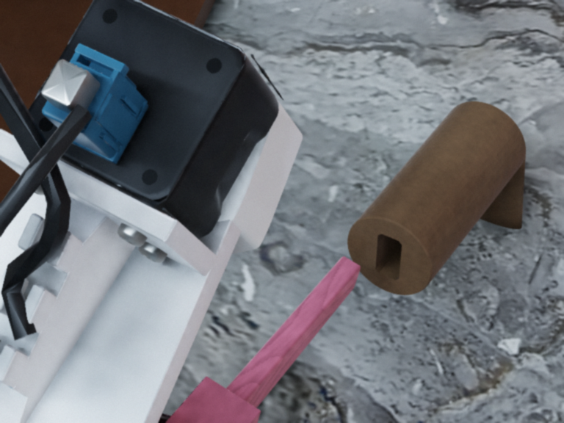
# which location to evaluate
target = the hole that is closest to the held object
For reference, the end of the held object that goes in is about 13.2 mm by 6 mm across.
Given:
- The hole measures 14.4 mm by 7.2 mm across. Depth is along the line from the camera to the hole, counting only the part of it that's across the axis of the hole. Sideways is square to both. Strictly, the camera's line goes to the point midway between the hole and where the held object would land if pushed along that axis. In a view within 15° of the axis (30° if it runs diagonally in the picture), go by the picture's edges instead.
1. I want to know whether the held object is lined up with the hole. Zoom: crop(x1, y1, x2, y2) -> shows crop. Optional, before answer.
crop(190, 170, 420, 400)
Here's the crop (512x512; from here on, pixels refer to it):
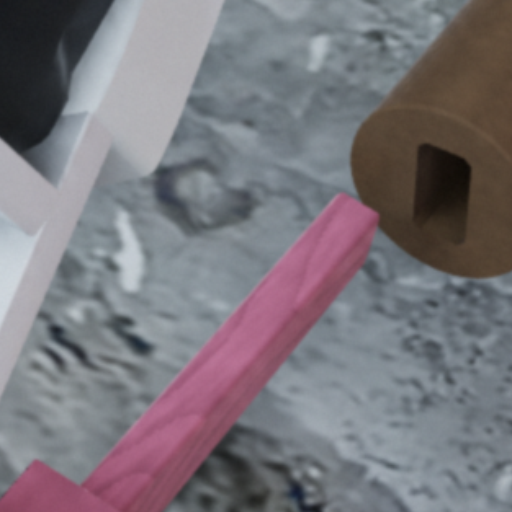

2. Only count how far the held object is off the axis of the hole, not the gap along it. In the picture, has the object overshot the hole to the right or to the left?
It has overshot to the left.

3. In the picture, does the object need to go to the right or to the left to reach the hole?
It needs to go to the right.

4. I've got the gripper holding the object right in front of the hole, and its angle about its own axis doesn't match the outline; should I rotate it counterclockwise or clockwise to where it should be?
Rotate it 12° counterclockwise.

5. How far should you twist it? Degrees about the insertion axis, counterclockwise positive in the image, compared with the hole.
+12

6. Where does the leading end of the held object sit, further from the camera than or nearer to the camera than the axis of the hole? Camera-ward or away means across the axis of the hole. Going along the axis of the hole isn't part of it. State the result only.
Further

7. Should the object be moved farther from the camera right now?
No

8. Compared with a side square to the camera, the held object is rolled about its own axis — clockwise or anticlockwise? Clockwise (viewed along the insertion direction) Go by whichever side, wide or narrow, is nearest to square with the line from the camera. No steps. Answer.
Anticlockwise

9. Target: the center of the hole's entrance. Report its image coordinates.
[441, 194]

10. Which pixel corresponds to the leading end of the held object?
[354, 224]

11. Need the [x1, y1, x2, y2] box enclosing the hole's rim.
[412, 139, 471, 248]

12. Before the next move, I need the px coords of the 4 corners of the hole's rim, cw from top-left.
[418, 139], [471, 161], [464, 248], [412, 226]

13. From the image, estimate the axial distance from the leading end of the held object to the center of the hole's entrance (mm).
9 mm

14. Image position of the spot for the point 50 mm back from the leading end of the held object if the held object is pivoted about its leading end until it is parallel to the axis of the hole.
[132, 488]

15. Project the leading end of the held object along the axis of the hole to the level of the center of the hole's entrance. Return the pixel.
[389, 182]
